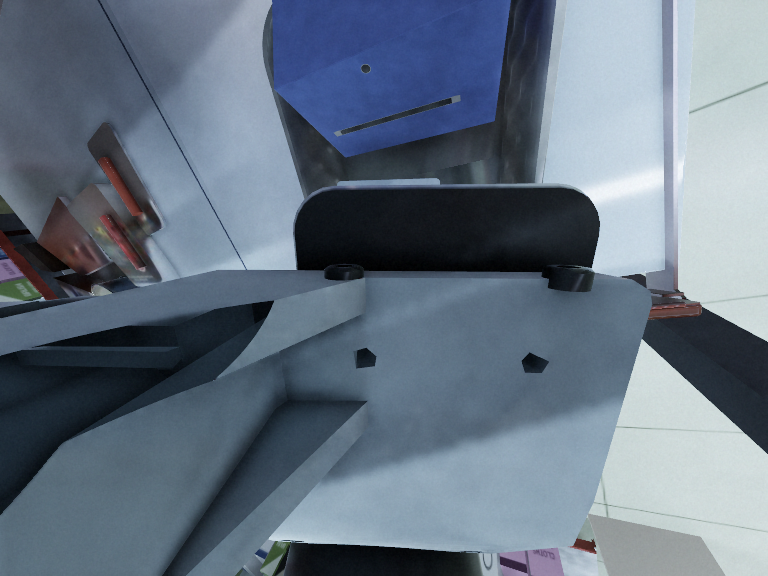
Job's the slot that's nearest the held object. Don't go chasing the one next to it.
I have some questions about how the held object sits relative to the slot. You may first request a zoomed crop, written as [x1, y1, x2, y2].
[290, 40, 480, 230]
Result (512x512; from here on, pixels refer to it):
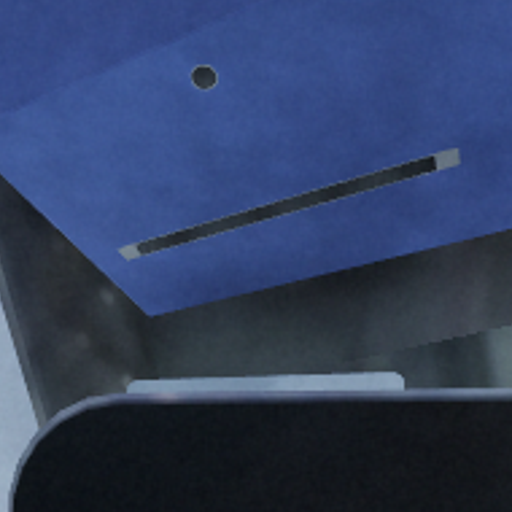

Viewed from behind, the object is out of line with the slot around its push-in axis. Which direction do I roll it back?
Counterclockwise

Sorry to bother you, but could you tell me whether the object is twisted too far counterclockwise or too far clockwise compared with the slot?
Clockwise

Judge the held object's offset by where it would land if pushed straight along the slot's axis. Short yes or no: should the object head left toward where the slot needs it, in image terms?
No

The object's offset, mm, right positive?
-2.2 mm

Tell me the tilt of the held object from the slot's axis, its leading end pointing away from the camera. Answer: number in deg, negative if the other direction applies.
0

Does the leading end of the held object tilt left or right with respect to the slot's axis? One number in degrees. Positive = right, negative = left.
0

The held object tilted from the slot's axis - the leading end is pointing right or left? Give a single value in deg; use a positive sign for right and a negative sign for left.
0

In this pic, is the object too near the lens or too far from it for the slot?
Too far
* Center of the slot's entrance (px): (272, 210)
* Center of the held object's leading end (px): (263, 376)
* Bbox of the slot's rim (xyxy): [132, 154, 436, 255]
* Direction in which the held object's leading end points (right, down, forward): [-0.01, -1.00, -0.04]
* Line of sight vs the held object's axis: 66°
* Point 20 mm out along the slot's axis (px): (272, 295)
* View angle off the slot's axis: 55°
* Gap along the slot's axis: 34.5 mm
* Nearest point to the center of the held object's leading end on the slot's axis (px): (272, 356)
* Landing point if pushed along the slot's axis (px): (263, 241)
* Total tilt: 0°
